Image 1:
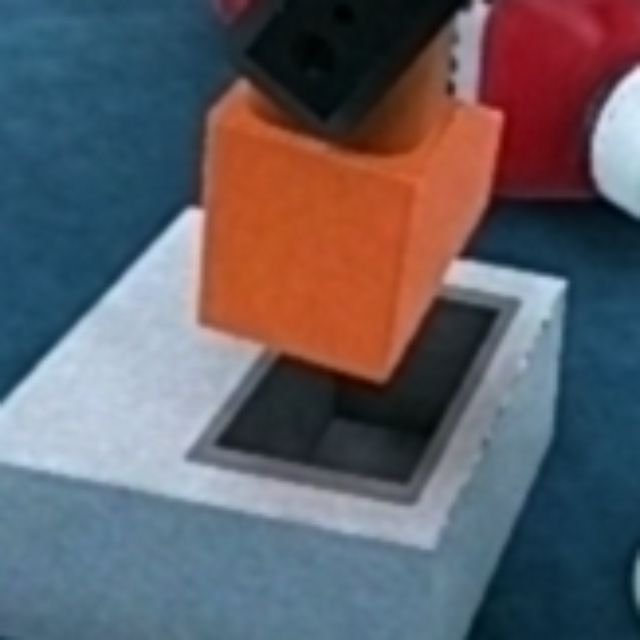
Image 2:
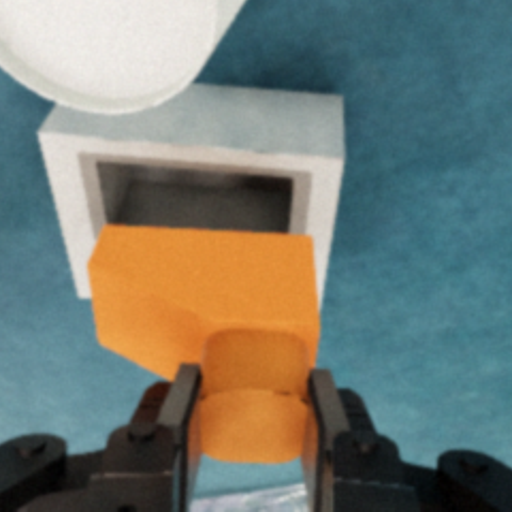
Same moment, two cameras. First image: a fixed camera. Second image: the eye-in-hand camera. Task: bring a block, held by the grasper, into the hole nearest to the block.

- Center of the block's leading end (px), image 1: [352, 258]
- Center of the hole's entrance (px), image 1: [368, 372]
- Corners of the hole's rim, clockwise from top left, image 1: [335, 276], [502, 309], [407, 485], [211, 446]
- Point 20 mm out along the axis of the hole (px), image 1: [370, 277]
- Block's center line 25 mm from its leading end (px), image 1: [369, 132]
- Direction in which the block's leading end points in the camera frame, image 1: [-0.24, 0.72, 0.65]
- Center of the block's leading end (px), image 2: [208, 270]
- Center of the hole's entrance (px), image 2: [196, 208]
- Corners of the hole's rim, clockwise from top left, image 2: [95, 160], [294, 177], [287, 252], [108, 236]
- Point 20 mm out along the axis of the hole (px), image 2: [185, 249]
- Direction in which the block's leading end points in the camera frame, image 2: [0.01, -0.56, 0.83]
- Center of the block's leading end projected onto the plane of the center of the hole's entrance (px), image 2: [220, 212]
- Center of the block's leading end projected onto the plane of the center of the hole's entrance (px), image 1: [351, 394]
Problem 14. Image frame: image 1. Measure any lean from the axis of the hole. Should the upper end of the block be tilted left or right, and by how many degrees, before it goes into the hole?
Left, 6 degrees
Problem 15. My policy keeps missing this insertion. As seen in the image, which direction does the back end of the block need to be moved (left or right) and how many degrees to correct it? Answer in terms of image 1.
Left, 6 degrees
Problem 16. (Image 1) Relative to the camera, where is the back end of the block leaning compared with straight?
Toward the camera
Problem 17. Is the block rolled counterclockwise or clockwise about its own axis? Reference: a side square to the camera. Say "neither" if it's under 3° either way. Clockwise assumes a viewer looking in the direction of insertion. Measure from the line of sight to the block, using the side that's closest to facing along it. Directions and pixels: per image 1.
Clockwise
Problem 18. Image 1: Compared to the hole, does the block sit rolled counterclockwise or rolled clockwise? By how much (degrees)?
0°
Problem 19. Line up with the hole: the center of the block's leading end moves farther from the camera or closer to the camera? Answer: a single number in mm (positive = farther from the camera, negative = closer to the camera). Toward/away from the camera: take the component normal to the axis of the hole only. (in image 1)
8.1
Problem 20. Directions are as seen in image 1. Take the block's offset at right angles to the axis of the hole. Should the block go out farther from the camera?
Yes
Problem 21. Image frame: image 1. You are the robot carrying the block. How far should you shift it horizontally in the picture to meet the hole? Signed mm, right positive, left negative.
+3.1 mm
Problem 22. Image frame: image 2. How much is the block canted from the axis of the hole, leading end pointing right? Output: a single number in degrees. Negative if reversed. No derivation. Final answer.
-2
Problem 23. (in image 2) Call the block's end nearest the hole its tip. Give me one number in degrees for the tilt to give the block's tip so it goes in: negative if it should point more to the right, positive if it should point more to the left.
-2°
